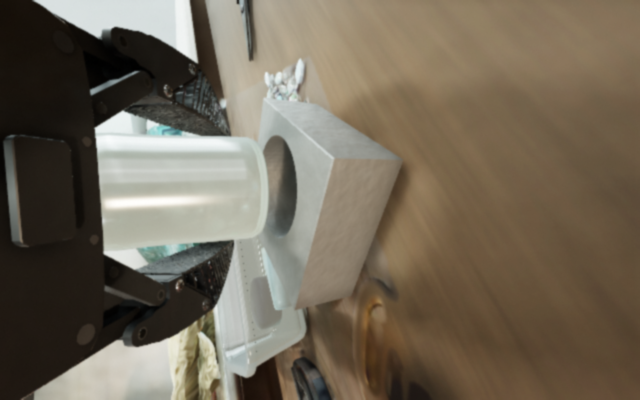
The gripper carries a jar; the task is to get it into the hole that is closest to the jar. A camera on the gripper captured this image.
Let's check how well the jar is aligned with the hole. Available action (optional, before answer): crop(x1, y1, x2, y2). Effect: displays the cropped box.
crop(60, 0, 380, 320)
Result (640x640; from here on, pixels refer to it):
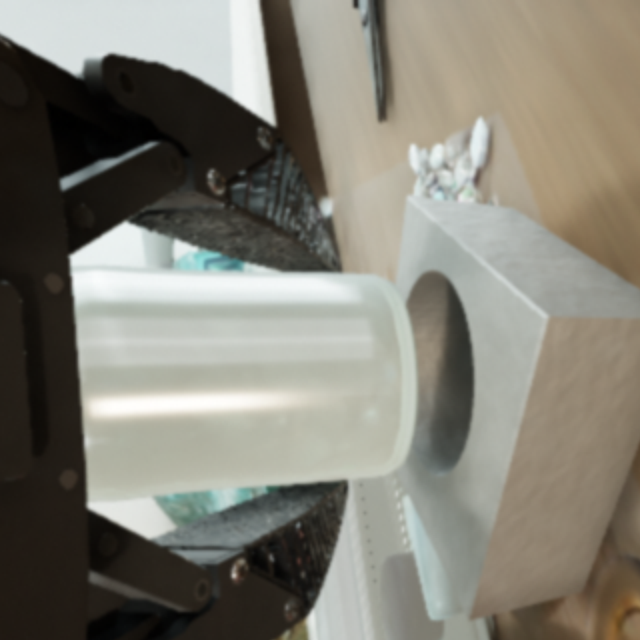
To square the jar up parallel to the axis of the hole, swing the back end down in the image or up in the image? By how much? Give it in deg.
0 degrees
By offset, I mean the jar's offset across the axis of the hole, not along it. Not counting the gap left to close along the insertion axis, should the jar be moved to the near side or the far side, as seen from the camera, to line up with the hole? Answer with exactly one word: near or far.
near
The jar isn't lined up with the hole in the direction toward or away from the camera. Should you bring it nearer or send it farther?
Nearer
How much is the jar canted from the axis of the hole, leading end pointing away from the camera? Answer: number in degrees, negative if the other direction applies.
-4
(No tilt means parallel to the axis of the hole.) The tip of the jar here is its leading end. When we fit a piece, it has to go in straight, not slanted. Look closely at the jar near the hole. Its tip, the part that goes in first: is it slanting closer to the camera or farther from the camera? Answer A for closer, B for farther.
A
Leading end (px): (395, 375)
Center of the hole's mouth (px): (430, 374)
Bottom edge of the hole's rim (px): (434, 475)
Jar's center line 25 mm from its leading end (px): (318, 378)
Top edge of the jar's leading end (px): (392, 286)
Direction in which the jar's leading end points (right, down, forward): [0.90, -0.05, 0.43]
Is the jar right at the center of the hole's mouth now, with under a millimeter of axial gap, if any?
No
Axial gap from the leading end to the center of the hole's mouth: 8.7 mm
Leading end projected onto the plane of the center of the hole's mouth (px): (420, 375)
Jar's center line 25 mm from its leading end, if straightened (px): (319, 378)
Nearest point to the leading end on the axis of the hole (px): (405, 374)
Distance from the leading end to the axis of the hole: 10.2 mm
